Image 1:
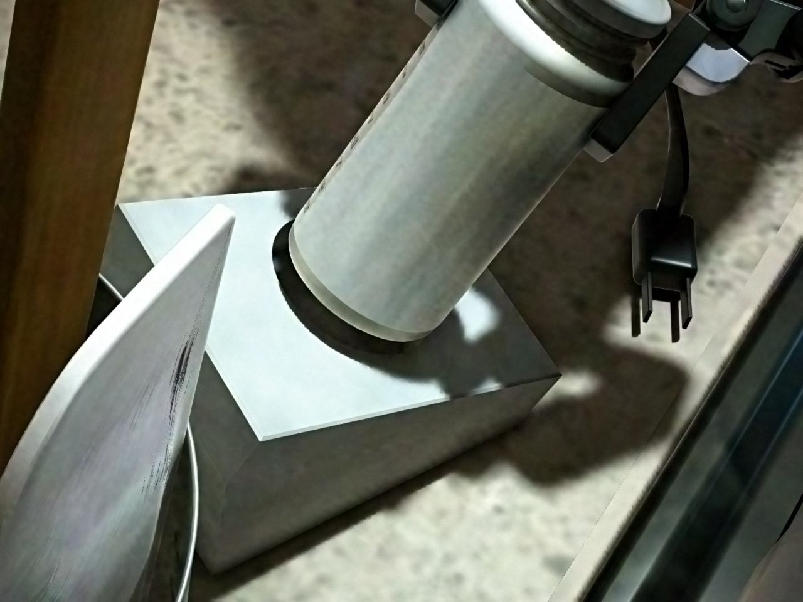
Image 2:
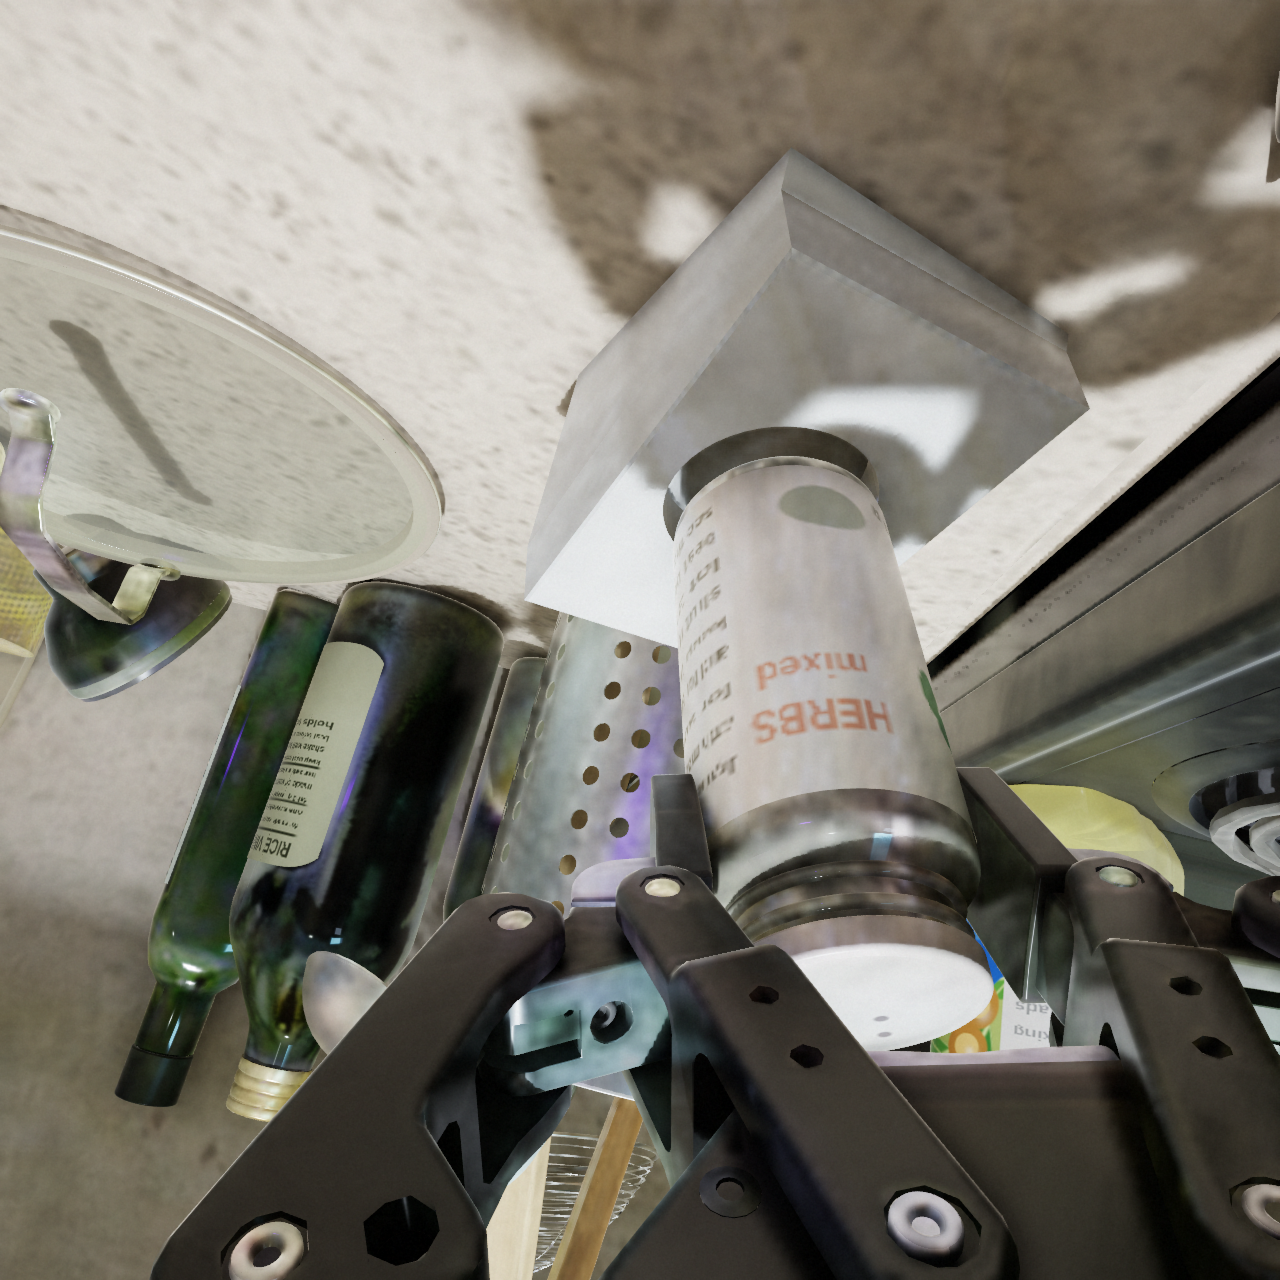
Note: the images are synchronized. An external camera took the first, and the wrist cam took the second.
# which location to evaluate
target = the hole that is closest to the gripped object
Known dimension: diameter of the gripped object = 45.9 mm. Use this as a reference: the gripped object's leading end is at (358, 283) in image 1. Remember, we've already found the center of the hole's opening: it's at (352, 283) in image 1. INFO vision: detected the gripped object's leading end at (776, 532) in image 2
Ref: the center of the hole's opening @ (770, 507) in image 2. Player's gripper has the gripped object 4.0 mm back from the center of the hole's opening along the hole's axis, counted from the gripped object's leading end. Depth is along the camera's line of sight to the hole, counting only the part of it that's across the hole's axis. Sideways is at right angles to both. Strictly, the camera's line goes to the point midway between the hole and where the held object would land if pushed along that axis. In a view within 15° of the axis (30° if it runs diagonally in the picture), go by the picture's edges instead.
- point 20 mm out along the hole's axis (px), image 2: (779, 578)
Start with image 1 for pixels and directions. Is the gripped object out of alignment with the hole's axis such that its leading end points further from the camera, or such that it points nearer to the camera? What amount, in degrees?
nearer, 7°
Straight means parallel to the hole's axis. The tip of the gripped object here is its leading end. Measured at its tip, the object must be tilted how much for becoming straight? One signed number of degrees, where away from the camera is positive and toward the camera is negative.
+7°
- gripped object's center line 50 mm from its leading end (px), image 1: (467, 141)
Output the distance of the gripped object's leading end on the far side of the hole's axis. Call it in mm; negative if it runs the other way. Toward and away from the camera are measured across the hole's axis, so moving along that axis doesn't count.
-3.6
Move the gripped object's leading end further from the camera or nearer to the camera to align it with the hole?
further
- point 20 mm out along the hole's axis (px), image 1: (390, 233)
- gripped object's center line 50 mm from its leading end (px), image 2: (806, 711)
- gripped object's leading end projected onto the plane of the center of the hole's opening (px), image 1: (351, 292)
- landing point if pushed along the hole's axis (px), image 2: (774, 518)
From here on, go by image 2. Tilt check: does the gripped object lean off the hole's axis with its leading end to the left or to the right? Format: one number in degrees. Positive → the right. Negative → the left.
-1
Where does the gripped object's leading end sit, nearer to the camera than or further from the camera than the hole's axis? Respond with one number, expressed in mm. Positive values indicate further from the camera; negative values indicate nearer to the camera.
3.8
